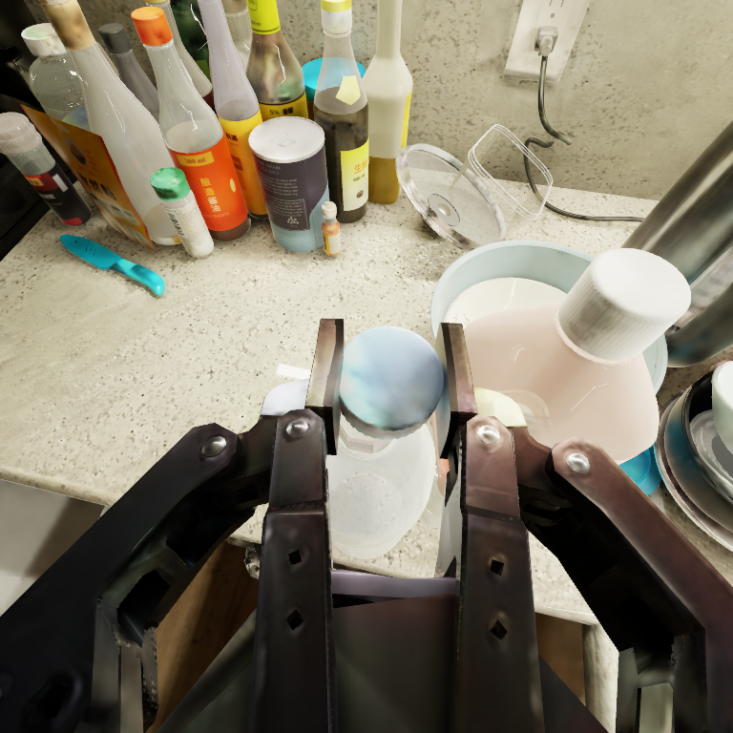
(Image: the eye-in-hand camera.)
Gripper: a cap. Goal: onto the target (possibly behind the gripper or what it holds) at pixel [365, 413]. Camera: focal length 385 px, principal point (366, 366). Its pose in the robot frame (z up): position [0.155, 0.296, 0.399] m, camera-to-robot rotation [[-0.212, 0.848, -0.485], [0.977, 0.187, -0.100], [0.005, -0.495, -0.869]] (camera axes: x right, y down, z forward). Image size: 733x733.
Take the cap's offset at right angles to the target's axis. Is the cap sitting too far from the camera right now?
No
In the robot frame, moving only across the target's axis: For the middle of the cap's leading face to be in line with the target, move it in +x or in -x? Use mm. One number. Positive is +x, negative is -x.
-5.2
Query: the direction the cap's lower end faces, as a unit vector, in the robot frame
[-0.16, -0.04, -0.99]
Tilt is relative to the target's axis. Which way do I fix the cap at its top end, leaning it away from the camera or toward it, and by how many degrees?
Away from the camera, 9.3°
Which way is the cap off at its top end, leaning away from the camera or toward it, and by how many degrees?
Toward the camera, 9.3°
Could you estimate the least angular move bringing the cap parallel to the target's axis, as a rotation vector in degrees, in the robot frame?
[2, -9, 0]
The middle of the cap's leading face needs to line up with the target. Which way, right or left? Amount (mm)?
Left, 6.7 mm
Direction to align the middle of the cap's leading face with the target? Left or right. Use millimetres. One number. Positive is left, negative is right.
6.7
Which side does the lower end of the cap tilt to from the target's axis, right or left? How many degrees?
Left, 0.7°
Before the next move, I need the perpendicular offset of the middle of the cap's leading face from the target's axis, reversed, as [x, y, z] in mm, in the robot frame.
[-5.2, -7.6, 0.0]
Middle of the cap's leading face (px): (386, 389)
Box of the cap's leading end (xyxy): [335, 343, 436, 440]
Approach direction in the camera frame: [-0.01, 0.50, 0.87]
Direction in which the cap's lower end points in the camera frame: [-0.01, 0.35, 0.94]
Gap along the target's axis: 36.0 mm
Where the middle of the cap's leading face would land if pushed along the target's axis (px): (381, 429)
